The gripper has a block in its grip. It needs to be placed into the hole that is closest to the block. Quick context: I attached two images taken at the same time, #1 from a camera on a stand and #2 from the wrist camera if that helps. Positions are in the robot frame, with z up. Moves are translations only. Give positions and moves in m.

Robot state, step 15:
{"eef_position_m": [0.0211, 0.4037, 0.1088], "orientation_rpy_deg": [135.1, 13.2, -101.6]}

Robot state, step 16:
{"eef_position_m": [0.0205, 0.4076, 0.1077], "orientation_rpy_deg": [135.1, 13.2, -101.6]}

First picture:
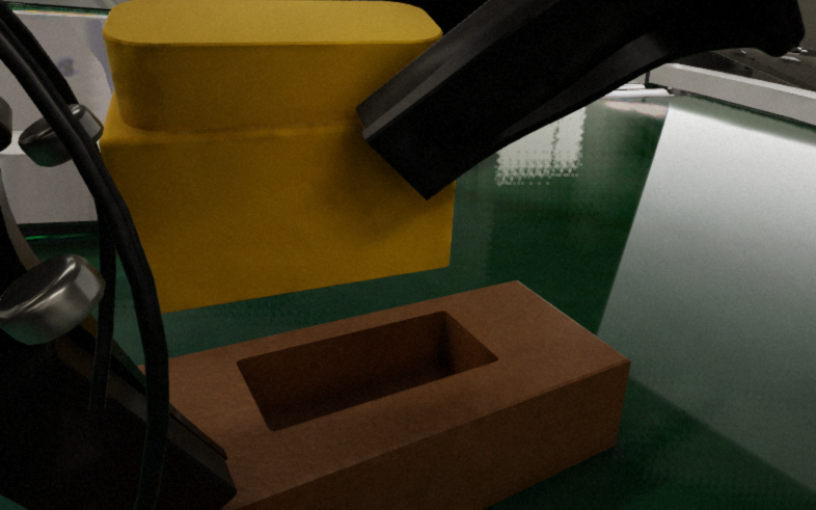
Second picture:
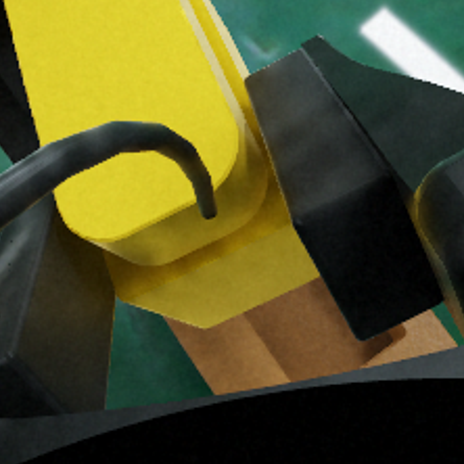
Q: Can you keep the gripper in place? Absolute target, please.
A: [0.0205, 0.4076, 0.1077]

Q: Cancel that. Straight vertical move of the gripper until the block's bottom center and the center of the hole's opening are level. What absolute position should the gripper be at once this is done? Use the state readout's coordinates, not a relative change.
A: [0.0205, 0.4076, 0.0679]

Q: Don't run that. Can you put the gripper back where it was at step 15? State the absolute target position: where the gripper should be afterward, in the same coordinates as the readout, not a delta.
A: [0.0211, 0.4037, 0.1088]

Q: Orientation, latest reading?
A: [135.1, 13.2, -101.6]
